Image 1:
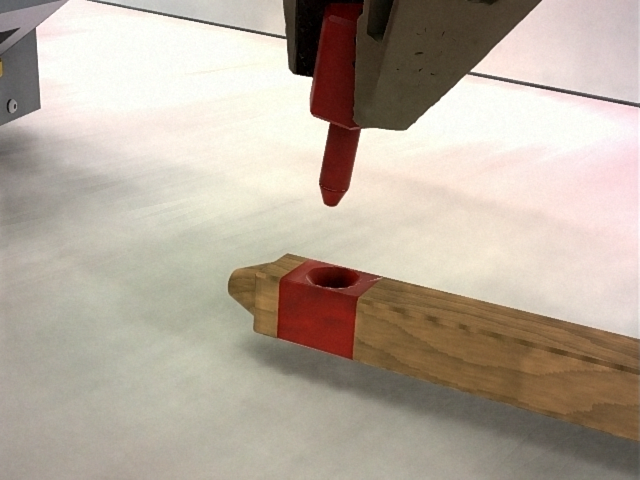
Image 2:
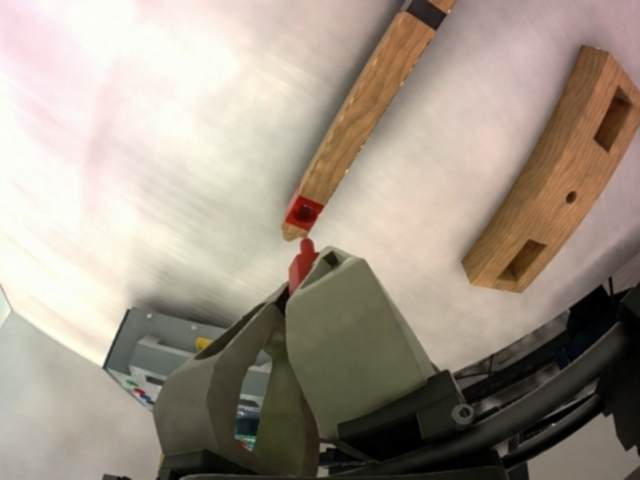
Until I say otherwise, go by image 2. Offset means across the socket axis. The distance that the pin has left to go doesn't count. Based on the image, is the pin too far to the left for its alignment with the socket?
No

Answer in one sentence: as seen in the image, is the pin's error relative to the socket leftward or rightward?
Its error is rightward.

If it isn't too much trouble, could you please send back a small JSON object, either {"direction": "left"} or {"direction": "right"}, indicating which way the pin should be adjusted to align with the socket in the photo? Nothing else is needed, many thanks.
{"direction": "left"}

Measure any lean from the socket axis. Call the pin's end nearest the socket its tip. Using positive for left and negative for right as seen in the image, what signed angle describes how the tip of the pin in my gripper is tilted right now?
7°

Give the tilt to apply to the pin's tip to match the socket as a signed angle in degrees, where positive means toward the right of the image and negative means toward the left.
+7°

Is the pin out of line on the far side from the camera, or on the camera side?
On the far side from the camera, 2 mm.

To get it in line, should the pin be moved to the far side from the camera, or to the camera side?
To the camera side, 2 mm.

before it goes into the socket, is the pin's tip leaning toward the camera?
no
